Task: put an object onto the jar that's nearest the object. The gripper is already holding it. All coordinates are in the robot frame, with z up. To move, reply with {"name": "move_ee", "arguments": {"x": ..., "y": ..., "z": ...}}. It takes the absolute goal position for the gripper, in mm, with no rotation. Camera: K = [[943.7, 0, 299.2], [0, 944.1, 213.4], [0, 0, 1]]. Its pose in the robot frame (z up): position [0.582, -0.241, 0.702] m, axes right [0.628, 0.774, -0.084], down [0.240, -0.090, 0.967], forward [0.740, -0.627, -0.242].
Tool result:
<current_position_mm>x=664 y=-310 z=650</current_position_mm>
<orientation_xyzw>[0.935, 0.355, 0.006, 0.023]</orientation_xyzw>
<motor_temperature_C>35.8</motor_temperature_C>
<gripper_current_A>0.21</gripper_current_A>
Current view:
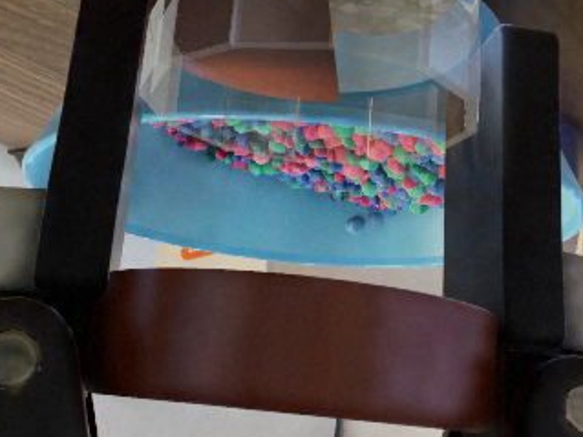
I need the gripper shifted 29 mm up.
{"name": "move_ee", "arguments": {"x": 664, "y": -310, "z": 679}}
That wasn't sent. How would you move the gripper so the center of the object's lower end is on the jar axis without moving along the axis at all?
{"name": "move_ee", "arguments": {"x": 661, "y": -308, "z": 650}}
